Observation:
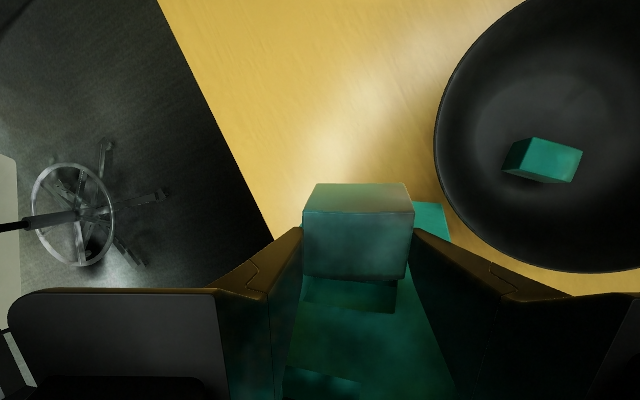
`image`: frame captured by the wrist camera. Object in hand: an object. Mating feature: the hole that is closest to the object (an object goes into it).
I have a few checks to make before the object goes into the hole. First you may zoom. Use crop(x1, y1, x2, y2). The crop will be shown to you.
crop(250, 100, 490, 340)
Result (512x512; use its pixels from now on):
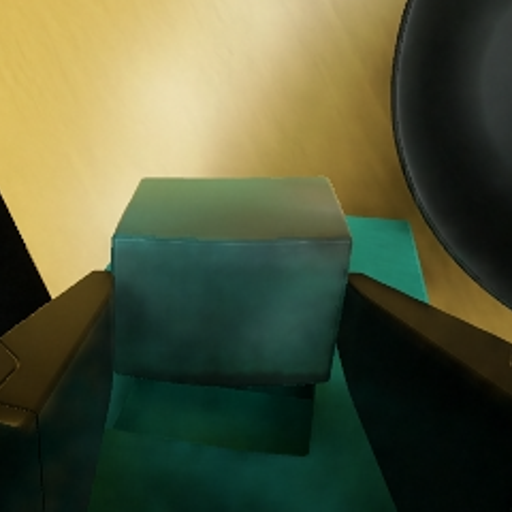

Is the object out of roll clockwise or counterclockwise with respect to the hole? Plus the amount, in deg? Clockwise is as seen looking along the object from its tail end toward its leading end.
9 deg counterclockwise

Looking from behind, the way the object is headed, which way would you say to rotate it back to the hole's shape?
Clockwise.

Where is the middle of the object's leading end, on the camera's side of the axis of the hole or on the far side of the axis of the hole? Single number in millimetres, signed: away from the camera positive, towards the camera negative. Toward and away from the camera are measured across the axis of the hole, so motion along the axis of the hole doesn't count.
-5.0

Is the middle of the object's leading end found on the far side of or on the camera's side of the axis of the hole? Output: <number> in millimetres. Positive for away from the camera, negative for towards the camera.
-5.0

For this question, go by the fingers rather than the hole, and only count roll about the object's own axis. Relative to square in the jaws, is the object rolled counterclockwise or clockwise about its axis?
Clockwise

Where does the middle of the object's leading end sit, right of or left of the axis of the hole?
Right
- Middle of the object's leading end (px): (222, 338)
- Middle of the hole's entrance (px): (207, 380)
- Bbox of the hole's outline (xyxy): [78, 320, 318, 464]
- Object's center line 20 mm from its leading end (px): (225, 250)
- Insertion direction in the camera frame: [0.03, 0.92, 0.39]
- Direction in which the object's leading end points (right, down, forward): [0.01, 0.92, 0.39]
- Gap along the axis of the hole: 14.5 mm
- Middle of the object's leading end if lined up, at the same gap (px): (208, 324)
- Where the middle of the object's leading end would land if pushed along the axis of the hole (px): (221, 395)
